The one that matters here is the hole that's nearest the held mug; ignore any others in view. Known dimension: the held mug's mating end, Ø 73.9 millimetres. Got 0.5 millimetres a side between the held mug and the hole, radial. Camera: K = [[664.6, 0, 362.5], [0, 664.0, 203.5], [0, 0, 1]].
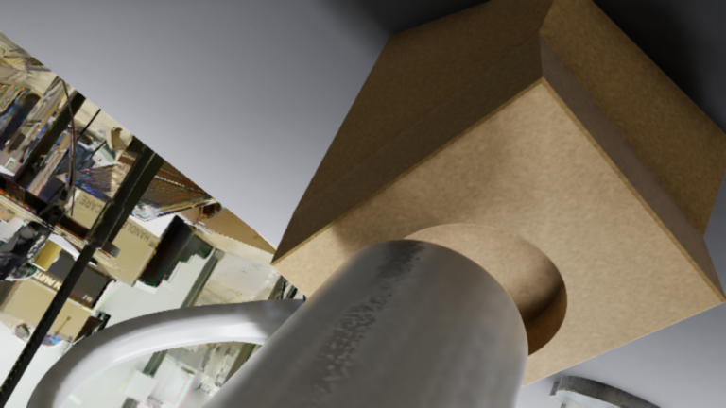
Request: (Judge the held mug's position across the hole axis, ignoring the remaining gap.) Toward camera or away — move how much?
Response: 11.6 mm away from the camera.

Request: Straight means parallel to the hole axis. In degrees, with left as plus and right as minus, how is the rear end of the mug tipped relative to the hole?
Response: +13°

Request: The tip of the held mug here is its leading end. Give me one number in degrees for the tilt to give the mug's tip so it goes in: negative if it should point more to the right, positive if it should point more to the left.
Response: +13°

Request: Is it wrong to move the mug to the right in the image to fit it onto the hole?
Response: No

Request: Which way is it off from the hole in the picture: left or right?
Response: Left

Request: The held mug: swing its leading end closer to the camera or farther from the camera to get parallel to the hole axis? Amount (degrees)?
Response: closer, 6°
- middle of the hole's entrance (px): [466, 300]
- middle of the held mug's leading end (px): [424, 326]
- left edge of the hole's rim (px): [371, 288]
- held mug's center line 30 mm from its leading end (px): [393, 383]
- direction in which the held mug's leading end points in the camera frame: [0.40, -0.44, 0.81]
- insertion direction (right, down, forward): [0.18, -0.57, 0.80]
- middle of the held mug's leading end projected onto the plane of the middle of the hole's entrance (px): [432, 273]
